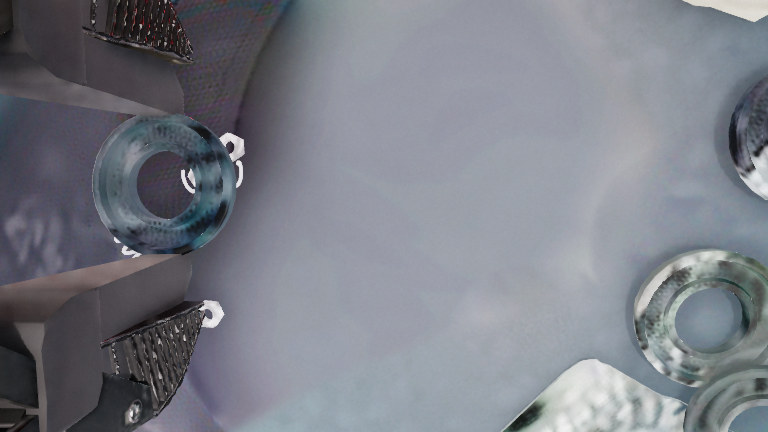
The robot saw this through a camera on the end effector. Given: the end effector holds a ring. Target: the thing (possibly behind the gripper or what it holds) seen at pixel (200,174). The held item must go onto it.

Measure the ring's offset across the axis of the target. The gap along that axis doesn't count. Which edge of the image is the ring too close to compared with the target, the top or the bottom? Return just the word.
bottom
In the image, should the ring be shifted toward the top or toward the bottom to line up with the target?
Toward the top
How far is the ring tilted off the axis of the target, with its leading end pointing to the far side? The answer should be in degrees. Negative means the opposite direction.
1
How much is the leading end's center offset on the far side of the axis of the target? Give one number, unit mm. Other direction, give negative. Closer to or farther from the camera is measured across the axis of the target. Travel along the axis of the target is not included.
8.6
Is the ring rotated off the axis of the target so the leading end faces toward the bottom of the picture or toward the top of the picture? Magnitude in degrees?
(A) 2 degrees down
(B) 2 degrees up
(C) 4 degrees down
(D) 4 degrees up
A
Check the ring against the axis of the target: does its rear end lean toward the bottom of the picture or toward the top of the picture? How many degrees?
up, 2 degrees
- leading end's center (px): (169, 185)
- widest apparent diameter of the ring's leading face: 141 px
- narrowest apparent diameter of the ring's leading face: 133 px
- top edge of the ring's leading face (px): (166, 114)
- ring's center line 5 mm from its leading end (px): (161, 184)
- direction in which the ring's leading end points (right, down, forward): [0.10, -0.05, 0.99]
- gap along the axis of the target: 6.0 mm
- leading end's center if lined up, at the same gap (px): (193, 174)
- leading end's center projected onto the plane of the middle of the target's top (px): (177, 184)
